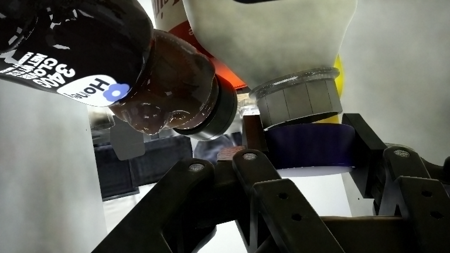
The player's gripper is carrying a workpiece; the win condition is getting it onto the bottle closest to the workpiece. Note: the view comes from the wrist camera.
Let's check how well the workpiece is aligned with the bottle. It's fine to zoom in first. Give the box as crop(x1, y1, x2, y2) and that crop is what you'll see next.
crop(200, 70, 370, 240)
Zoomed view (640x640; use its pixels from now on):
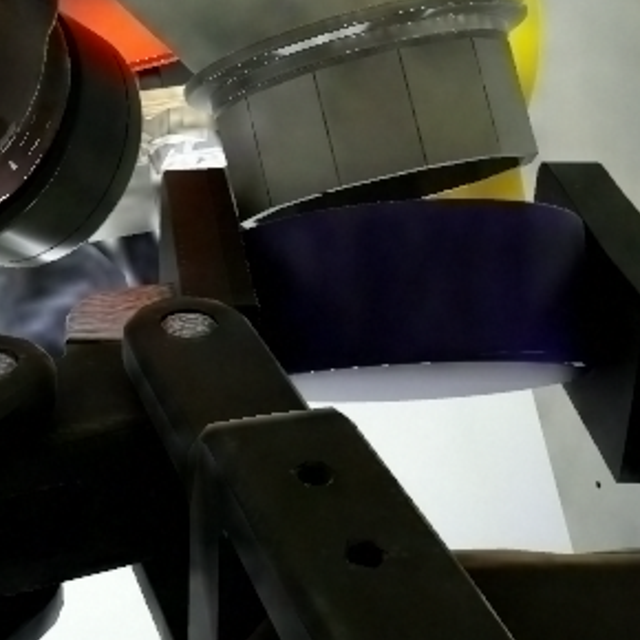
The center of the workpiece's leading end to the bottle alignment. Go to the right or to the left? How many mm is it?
0.2 mm right
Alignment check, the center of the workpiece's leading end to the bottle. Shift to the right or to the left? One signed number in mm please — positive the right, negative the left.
0.2
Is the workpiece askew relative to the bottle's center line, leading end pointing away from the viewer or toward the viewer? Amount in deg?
8° away
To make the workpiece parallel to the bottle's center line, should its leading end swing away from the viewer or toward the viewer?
toward
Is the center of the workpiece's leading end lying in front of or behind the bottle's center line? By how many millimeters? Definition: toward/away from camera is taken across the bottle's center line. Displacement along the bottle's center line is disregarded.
Can't tell exactly from this view: probably between 5.0 mm in front and 6.0 mm behind. A closer look or another angle would help.
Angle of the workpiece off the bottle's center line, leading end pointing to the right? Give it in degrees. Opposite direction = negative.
9
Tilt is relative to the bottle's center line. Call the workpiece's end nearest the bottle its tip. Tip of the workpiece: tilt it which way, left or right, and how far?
9° to the left
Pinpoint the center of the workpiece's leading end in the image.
x=395, y=237
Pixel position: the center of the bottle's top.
x=386, y=193
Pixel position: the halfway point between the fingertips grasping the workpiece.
x=373, y=234
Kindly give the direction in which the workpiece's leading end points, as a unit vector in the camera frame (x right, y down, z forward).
[-0.02, -0.97, 0.24]
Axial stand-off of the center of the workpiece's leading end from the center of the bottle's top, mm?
5.4 mm
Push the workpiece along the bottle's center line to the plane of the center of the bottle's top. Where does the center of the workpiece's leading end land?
x=384, y=191
